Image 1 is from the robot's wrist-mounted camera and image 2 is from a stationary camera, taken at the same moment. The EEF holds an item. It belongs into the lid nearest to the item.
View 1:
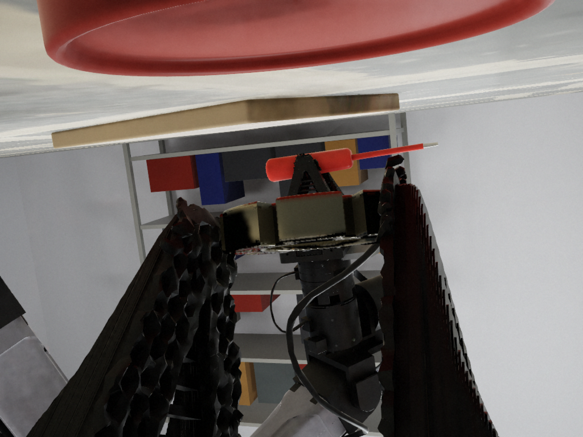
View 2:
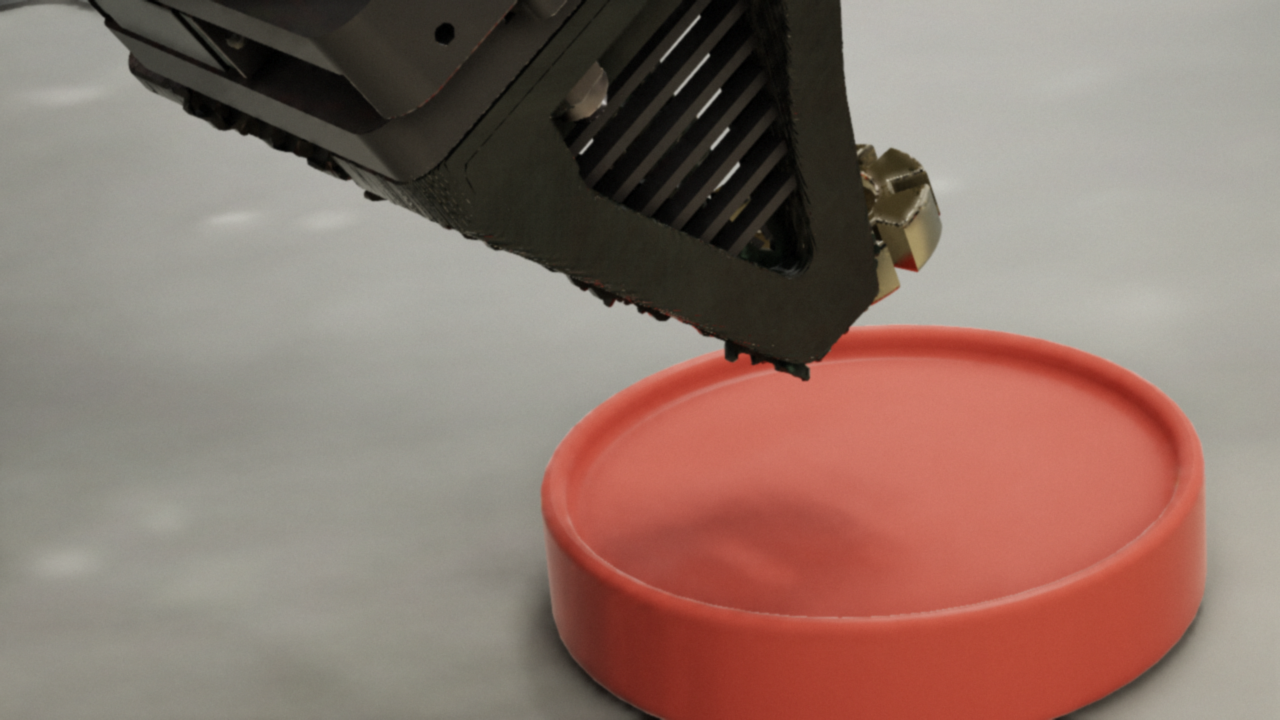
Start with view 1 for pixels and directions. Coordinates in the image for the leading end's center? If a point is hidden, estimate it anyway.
(316, 206)
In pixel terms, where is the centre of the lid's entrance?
(299, 42)
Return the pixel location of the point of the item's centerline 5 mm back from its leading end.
(318, 232)
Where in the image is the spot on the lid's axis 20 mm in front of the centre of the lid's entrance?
(310, 145)
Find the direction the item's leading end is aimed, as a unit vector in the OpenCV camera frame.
[-0.09, -0.99, 0.11]
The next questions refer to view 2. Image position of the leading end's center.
(810, 262)
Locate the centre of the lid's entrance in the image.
(868, 460)
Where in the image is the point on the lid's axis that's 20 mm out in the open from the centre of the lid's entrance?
(860, 329)
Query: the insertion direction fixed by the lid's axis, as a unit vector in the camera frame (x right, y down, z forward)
[0.09, 0.90, 0.42]
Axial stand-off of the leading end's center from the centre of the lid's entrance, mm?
31.4 mm
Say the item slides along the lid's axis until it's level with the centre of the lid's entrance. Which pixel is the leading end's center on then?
(825, 470)
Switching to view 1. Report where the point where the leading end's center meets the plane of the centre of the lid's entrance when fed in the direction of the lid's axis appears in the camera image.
(298, 37)
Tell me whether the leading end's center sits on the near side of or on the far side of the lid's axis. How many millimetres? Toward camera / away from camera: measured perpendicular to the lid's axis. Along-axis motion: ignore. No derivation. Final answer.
6.5 mm to the near side
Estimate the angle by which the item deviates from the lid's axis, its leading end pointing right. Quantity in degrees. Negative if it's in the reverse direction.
0.3
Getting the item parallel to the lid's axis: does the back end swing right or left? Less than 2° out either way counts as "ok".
ok
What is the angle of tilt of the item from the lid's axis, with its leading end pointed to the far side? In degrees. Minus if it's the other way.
14.8
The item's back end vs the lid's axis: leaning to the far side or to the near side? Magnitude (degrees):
14.8° to the near side
